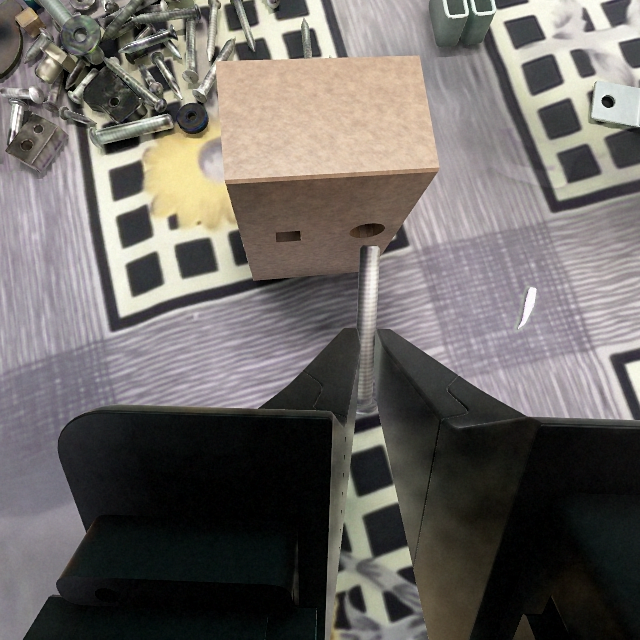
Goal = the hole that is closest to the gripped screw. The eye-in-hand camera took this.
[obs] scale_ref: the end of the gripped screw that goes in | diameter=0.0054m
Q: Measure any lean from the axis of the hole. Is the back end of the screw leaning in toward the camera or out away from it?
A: away

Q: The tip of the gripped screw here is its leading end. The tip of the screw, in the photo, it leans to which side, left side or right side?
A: right

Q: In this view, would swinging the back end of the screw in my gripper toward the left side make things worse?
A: Yes

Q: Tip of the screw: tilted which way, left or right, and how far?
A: 11° to the right
